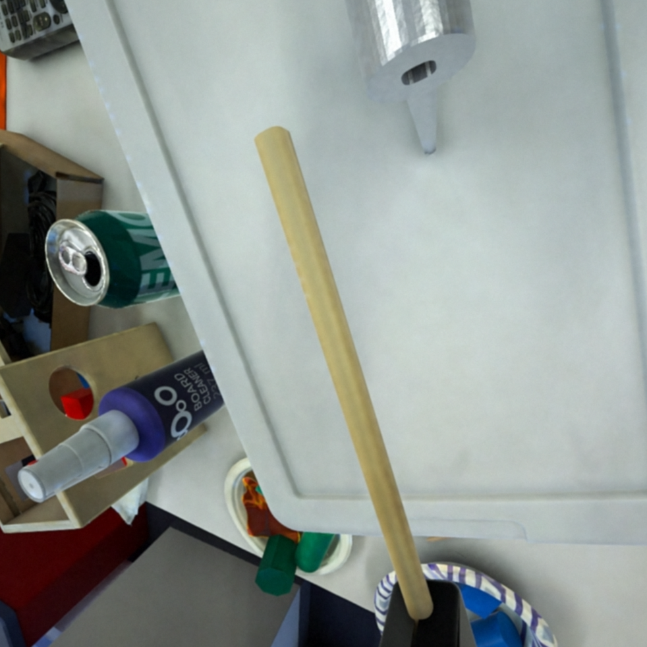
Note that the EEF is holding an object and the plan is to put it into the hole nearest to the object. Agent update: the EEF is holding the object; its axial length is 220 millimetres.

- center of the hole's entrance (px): (418, 73)
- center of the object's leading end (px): (271, 134)
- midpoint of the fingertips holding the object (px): (438, 622)
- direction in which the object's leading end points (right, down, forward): [-0.30, -0.94, -0.15]
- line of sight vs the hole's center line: 68 deg
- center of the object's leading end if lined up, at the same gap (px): (426, 110)
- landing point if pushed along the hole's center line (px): (259, 93)

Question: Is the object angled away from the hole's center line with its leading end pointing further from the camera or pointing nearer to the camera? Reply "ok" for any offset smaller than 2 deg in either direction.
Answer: ok

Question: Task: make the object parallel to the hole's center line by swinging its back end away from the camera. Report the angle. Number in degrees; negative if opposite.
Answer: 1

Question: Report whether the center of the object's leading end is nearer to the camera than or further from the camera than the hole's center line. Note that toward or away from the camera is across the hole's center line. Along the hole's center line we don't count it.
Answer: nearer

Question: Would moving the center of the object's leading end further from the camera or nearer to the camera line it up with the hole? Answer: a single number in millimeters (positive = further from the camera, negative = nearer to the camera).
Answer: 12.7

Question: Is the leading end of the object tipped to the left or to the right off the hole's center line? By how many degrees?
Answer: left, 2 deg

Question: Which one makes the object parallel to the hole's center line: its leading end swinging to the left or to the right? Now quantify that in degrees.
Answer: right, 2 deg
